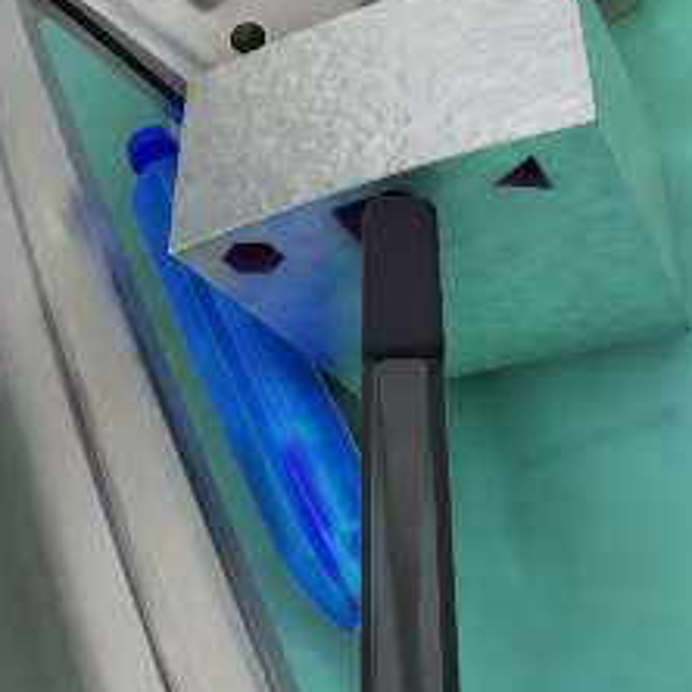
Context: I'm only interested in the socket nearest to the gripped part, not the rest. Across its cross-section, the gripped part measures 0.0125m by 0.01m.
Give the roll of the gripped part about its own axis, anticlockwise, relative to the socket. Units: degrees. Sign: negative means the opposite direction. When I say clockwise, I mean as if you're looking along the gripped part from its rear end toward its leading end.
-25
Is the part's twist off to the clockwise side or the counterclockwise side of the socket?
clockwise
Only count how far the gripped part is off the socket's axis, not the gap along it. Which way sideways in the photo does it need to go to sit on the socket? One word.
left
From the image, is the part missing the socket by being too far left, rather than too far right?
No
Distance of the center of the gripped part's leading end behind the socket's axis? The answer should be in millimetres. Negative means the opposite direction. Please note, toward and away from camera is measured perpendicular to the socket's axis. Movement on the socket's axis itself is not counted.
-5.1
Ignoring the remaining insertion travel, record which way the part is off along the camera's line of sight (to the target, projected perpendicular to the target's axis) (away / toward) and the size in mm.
Toward, 5.1 mm
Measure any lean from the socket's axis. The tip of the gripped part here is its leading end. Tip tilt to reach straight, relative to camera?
14° toward the camera.
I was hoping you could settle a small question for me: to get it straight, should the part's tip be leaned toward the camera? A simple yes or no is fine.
Yes
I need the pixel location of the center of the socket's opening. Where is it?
[381, 216]
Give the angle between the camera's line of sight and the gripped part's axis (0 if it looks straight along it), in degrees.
39°
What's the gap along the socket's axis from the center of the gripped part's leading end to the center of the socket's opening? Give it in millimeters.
3.6 mm
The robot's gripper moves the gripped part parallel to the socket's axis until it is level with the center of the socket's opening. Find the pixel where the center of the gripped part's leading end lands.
[399, 199]
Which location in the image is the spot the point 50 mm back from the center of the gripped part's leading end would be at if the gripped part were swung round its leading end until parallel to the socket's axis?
[404, 474]
